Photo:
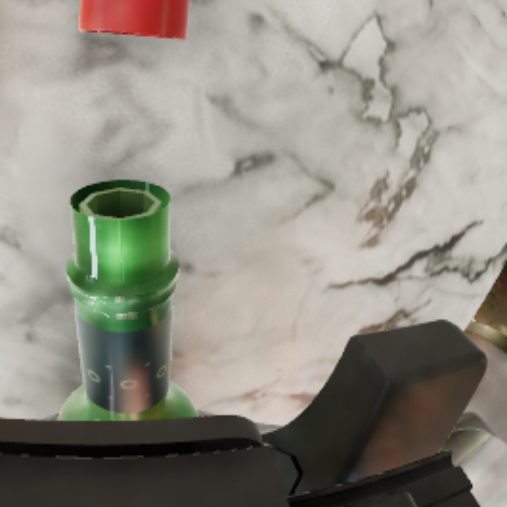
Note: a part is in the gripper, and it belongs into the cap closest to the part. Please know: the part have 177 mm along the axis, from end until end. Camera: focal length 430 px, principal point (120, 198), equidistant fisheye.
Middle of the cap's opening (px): (132, 34)
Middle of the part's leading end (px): (120, 197)
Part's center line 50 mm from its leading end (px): (126, 361)
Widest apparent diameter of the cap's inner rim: 105 px
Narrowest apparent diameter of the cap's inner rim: 2 px
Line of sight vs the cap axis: 89 degrees
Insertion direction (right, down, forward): [0.08, -0.93, -0.36]
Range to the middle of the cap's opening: 9.5 cm
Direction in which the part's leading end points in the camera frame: [-0.03, -0.92, -0.39]
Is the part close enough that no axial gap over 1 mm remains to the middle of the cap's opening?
No
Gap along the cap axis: 35.6 mm
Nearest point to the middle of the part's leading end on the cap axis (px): (119, 188)
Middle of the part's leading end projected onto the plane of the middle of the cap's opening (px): (133, 33)
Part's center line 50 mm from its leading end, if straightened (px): (106, 365)
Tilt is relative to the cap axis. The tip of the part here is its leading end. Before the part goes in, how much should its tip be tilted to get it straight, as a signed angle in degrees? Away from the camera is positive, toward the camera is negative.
+2°
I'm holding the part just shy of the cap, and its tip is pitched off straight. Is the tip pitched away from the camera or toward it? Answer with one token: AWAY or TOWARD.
TOWARD
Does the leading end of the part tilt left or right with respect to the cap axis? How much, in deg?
Left, 6 degrees
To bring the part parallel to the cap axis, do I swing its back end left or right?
Left
